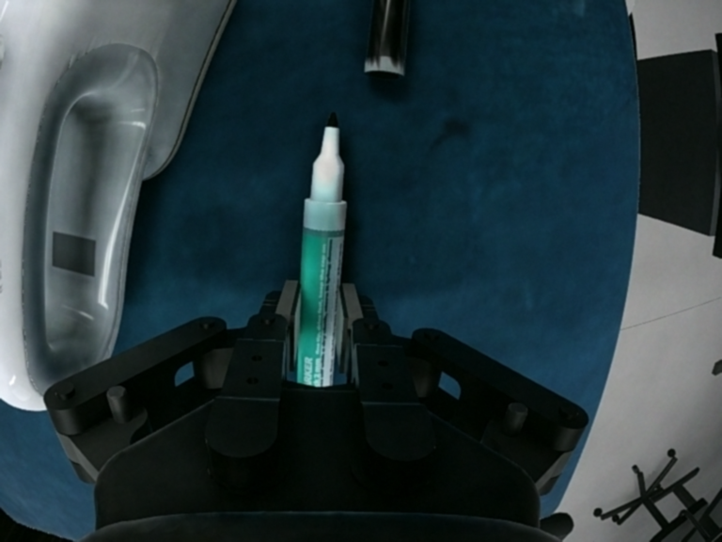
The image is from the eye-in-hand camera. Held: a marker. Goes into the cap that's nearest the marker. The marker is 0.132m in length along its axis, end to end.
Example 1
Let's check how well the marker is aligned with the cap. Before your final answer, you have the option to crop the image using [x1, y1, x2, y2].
[200, 10, 400, 210]
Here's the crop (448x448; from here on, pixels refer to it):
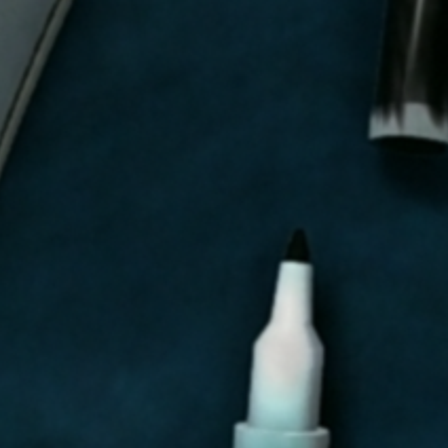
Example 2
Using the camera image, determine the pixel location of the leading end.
(299, 229)
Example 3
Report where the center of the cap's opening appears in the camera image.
(413, 146)
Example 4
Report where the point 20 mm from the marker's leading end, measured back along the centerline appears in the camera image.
(289, 346)
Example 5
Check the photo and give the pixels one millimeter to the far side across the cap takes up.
1.3
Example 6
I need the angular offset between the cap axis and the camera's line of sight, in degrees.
77
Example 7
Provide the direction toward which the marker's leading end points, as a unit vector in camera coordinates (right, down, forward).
[0.09, -0.95, -0.29]
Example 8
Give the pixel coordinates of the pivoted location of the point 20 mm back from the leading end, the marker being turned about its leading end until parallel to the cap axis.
(289, 346)
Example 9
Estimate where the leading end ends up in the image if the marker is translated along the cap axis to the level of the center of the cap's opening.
(310, 129)
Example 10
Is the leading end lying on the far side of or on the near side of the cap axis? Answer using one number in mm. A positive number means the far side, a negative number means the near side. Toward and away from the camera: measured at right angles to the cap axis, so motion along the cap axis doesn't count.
-5.9
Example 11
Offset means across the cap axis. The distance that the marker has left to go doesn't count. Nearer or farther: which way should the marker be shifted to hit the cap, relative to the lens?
Farther
